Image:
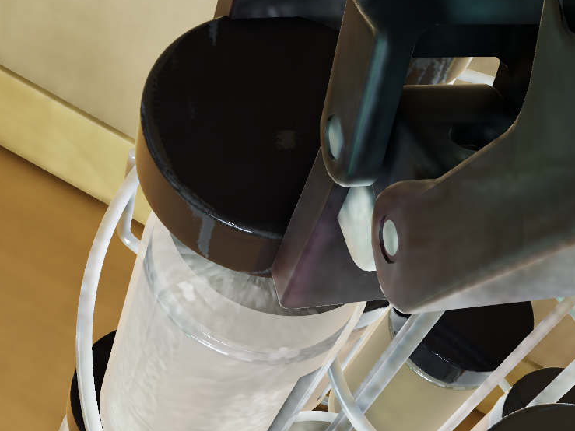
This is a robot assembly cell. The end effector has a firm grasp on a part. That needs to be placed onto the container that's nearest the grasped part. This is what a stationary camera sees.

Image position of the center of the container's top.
(261, 255)
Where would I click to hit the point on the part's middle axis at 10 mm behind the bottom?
(281, 126)
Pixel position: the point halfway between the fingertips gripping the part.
(295, 161)
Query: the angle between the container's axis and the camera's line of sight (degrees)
33.1
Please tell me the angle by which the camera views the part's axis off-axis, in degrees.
36.3
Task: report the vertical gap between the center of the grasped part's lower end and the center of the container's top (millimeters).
24
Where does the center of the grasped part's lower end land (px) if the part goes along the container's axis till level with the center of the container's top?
(241, 235)
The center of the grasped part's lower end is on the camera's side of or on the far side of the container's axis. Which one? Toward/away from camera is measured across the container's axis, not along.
Far side
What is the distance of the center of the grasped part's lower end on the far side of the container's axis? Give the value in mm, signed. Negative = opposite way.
2
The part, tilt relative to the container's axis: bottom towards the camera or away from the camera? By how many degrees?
1.5° away
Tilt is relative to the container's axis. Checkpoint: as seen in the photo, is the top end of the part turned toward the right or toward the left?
left
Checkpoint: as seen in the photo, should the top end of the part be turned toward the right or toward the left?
right
